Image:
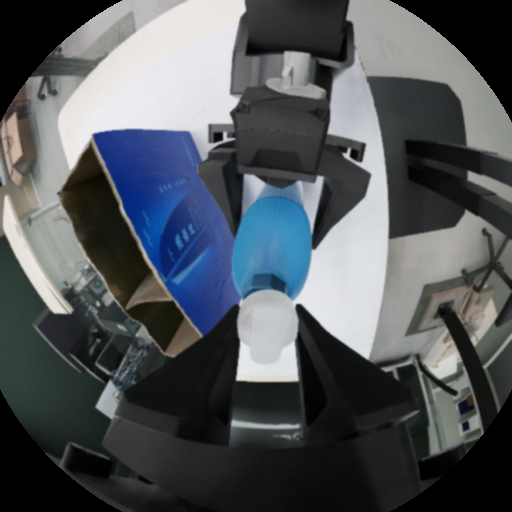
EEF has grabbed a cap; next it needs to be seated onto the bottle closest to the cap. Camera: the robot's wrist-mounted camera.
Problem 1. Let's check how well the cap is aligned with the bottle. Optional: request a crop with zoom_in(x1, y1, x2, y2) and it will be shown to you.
zoom_in(210, 250, 330, 370)
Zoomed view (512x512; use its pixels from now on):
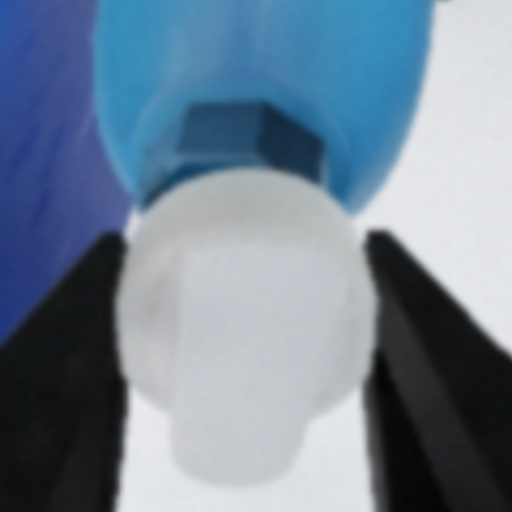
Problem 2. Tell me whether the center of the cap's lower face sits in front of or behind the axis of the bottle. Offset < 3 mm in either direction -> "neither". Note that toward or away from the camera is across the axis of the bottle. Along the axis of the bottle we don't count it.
Behind
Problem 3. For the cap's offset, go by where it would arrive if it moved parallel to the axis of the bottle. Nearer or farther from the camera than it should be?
farther
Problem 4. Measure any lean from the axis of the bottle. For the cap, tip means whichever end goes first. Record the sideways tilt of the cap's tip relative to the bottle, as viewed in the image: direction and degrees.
Left, 5.5°
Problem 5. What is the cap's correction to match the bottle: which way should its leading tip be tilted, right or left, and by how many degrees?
Right, 5.5 degrees
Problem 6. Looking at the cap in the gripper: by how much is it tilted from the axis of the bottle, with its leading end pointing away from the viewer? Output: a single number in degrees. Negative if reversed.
15.1
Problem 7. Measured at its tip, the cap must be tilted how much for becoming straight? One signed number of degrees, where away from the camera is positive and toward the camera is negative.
-15.1°
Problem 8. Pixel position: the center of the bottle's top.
(230, 224)
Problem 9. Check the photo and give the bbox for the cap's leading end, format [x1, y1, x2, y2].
[125, 167, 364, 363]
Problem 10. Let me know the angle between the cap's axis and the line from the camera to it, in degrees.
34.6°
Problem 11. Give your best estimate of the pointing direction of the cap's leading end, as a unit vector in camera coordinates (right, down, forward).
[0.04, -0.31, 0.95]
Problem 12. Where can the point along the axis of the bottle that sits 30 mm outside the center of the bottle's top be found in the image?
(193, 415)
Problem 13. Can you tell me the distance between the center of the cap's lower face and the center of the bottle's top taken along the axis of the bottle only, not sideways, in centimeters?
0.49 cm
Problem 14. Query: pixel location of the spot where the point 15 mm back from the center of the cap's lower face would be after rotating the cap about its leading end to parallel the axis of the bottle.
(229, 365)
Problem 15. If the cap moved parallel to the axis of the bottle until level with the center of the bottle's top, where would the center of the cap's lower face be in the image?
(249, 246)
